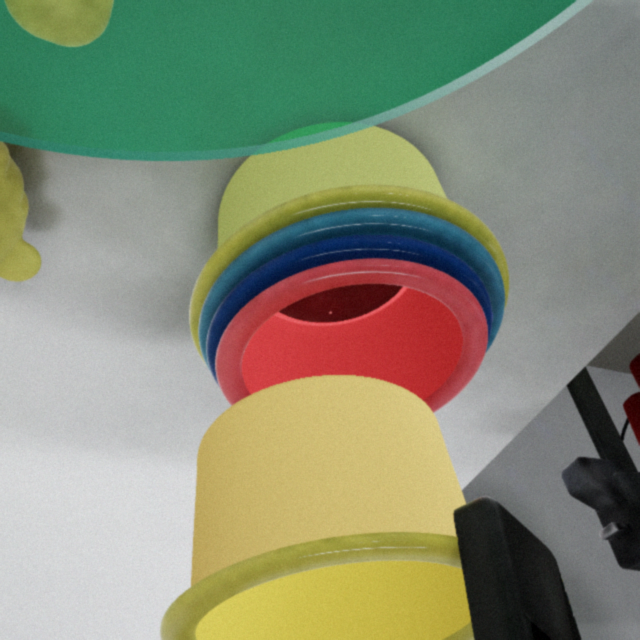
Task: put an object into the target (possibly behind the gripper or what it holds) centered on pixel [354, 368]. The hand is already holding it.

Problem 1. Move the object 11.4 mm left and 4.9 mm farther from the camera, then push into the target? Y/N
No. That move goes the wrong way. Shift the object 11.4 mm right and 4.9 mm farther from the camera. Then slide it straight in.
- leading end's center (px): (318, 443)
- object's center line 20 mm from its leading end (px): (330, 526)
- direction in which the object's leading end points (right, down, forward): [-0.12, -0.71, 0.69]
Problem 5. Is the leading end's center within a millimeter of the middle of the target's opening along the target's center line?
no
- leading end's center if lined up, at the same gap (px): (370, 446)
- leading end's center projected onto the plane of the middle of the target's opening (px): (307, 364)
